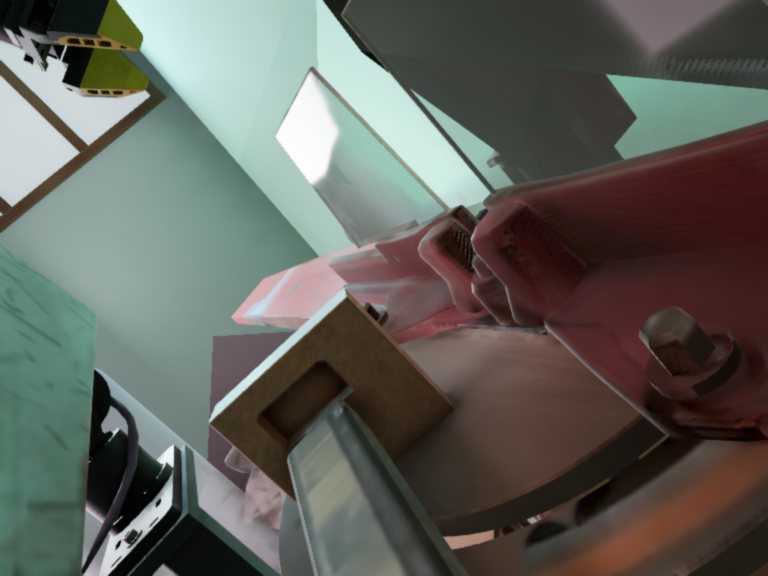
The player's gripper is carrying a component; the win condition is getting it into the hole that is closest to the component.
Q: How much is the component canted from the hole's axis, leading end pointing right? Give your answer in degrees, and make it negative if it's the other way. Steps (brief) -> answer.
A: Leading end at (325, 439)
50 mm back along its center line: (356, 485)
If it were straight, that would be at (328, 501)
The difference has a component of 27.9 px right
At about 2.8 px/mm, that's 27.9 / 2.8 = 10.0 mm
Its back end leans asin(10.0 / 50) = 12° that way, so its leading end points left
So: -12
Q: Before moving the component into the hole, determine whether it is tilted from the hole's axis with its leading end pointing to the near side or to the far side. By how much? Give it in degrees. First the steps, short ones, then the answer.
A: Leading end at (325, 439)
50 mm back along its center line: (356, 485)
If it were straight, that would be at (328, 501)
The difference has a component of 13.3 px to the near side
At about 2.55 px/mm, that's 13.3 / 2.55 = 5.2 mm
Its back end leans asin(5.2 / 50) = 6° that way, so its leading end points to the far side
So: Far side, 6 deg
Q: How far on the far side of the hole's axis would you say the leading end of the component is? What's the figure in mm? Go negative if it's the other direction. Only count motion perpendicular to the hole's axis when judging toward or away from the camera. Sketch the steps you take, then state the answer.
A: Leading end at (325, 439), hole at (304, 404)
Gap along the axis ≈ 4.5 mm
Pushed straight in, it lands at (324, 434)
Its miss has a component of 30.8 px to the far side
Scale that way ≈ 2.1 px/mm
Offset = 30.8 / 2.1 = 14.7 mm
So: 14.7
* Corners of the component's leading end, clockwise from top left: (339, 397), (364, 419), (310, 481), (283, 459)
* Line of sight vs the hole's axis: 22 deg
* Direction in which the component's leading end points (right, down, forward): [-0.32, -0.08, 0.94]
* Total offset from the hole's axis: 17.3 mm
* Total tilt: 13 deg
